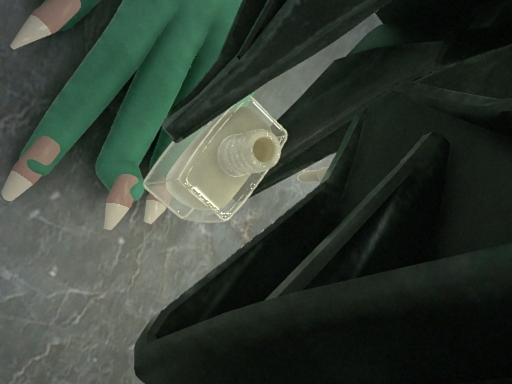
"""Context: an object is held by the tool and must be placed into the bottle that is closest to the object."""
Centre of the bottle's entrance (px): [264, 149]
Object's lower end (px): [300, 177]
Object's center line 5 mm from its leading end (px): [311, 176]
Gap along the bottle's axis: 1.5 mm
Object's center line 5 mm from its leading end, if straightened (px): [312, 176]
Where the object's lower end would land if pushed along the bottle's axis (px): [297, 178]
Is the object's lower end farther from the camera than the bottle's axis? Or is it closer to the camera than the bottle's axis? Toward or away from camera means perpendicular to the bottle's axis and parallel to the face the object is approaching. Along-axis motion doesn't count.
Farther
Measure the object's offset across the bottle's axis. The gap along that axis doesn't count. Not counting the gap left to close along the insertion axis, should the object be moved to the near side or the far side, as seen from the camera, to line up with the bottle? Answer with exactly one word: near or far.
near
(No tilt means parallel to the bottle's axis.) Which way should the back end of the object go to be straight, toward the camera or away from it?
Away from the camera, by 4°.
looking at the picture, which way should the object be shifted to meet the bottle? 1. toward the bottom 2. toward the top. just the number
2
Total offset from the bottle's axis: 12.8 mm
